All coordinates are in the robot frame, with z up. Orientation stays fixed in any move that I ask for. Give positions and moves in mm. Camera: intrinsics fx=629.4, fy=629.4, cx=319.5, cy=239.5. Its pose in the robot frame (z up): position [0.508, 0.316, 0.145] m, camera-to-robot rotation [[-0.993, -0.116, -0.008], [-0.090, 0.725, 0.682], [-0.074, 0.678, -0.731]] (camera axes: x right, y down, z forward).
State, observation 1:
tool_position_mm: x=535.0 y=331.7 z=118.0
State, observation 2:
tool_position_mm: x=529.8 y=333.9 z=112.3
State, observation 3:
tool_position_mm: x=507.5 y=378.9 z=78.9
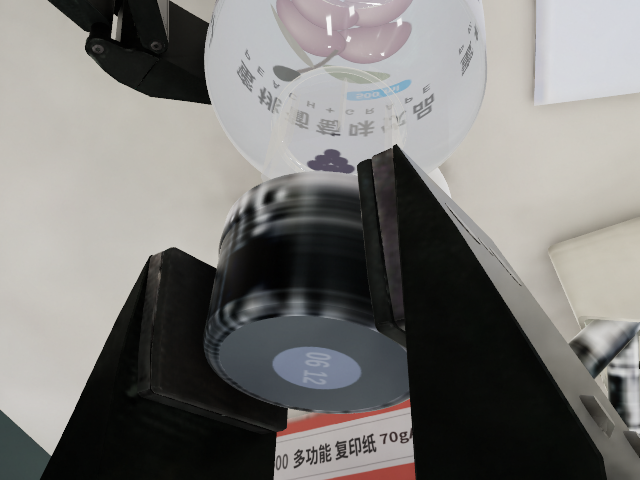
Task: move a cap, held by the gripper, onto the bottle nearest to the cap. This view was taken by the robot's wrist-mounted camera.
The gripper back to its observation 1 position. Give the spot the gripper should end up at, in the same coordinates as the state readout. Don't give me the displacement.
x=535.0 y=331.7 z=118.0
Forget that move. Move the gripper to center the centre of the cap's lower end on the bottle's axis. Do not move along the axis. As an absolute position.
x=507.7 y=385.8 z=78.9
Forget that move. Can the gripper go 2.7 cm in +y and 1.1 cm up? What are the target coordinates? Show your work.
Now at x=507.5 y=378.9 z=78.9
Move by x=0.0 y=27.0 z=11.0
x: 507.5 + 0.0 = 507.5
y: 378.9 + 27.0 = 405.9
z: 78.9 + 11.0 = 89.9
=> x=507.5 y=405.9 z=89.9
